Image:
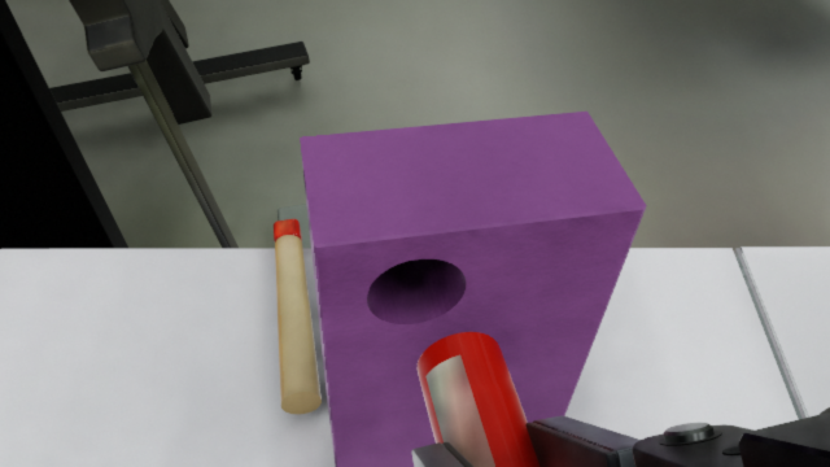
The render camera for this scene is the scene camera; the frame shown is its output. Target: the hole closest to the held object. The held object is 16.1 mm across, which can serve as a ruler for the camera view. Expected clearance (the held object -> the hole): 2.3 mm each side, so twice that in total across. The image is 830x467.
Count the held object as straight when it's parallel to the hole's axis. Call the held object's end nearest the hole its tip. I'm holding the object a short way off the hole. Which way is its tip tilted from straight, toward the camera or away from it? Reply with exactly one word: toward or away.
away
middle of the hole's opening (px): (416, 293)
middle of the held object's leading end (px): (458, 358)
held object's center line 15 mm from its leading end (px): (480, 428)
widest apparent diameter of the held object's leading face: 86 px
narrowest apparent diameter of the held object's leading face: 50 px
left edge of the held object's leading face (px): (417, 370)
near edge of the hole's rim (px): (407, 261)
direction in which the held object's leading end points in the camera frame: [-0.20, -0.67, 0.72]
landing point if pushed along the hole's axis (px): (438, 289)
